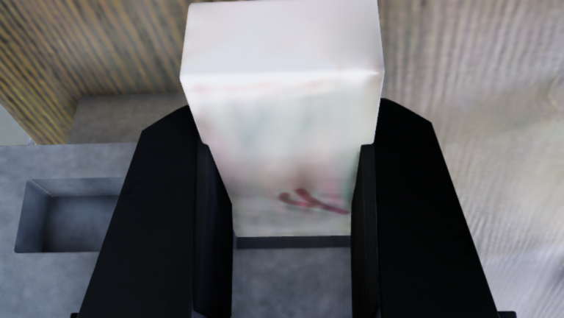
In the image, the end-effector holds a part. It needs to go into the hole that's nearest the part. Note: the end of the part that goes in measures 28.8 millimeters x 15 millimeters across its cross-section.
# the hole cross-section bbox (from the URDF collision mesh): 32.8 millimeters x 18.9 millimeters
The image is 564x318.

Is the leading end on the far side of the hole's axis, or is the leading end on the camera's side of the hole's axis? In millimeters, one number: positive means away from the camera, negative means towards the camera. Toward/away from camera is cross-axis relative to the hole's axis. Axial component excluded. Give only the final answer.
0

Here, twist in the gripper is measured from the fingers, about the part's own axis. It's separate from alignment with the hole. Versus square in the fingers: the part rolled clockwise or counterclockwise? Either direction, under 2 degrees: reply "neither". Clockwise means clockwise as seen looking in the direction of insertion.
neither

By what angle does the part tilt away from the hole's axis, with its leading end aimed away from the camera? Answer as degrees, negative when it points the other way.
-7
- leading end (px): [297, 207]
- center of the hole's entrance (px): [297, 209]
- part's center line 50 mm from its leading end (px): [285, 75]
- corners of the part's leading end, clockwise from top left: [238, 181], [356, 178], [359, 236], [235, 238]
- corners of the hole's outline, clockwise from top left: [231, 174], [363, 170], [368, 246], [228, 249]
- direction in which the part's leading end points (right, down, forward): [0.06, 0.50, 0.86]
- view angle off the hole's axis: 18 degrees
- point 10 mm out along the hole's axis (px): [296, 195]
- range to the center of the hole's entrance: 13.3 cm
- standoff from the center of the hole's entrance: 1 mm
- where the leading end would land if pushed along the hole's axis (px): [297, 209]
